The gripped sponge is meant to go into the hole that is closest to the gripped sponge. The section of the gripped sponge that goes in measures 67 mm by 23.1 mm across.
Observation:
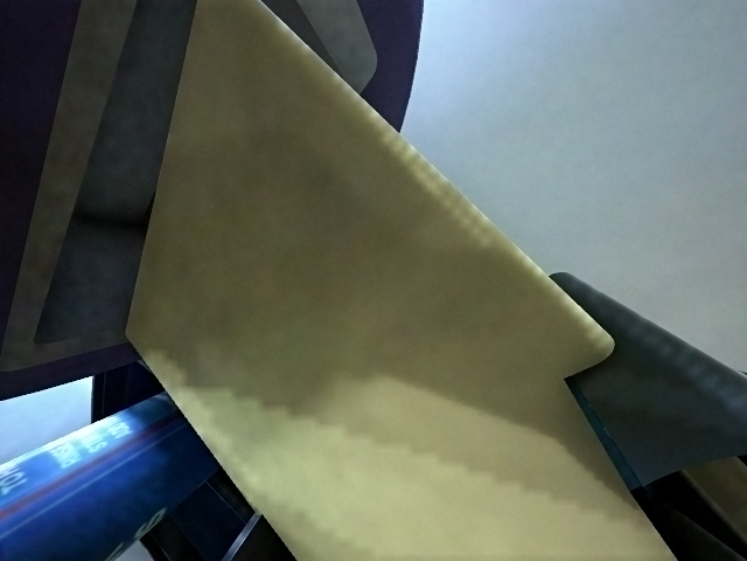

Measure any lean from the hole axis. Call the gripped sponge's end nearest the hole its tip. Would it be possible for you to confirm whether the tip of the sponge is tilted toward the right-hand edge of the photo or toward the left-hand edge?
It is tilted toward the left-hand edge.

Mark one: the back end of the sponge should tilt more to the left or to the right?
left

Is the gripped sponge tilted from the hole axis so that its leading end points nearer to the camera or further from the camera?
Nearer

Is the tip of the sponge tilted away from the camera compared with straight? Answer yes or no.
no

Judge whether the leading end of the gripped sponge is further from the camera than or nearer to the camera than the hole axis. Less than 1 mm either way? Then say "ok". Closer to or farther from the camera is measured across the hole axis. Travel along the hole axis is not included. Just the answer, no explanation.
Further

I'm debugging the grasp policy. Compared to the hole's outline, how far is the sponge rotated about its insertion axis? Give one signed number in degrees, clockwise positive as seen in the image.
-8°

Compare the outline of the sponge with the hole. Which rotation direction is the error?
Counterclockwise

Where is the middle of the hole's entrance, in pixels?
[196, 213]

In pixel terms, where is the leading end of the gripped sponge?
[217, 221]

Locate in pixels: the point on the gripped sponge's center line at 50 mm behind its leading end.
[381, 413]

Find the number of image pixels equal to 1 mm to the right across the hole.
6.0

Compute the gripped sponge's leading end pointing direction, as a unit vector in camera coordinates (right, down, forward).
[-0.68, -0.73, 0.10]

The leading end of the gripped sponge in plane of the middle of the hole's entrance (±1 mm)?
Yes

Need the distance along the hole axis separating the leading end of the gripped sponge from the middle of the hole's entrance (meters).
0.001 m

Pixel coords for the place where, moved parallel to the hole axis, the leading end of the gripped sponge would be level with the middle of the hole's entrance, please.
[215, 218]

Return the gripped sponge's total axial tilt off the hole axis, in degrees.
4°
